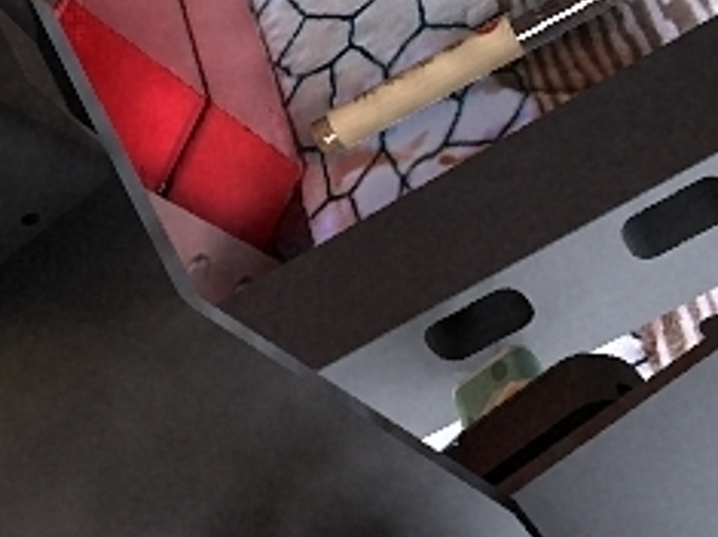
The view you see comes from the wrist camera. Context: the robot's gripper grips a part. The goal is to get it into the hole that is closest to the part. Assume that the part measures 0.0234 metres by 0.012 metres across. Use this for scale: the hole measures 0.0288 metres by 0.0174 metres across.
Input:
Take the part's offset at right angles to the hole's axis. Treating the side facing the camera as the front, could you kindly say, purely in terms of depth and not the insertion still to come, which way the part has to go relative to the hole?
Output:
Toward the front

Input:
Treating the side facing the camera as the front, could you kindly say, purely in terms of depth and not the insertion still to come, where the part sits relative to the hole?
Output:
Behind it

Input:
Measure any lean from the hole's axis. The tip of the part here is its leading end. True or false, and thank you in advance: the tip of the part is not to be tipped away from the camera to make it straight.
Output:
True

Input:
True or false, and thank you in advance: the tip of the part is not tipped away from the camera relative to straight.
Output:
False
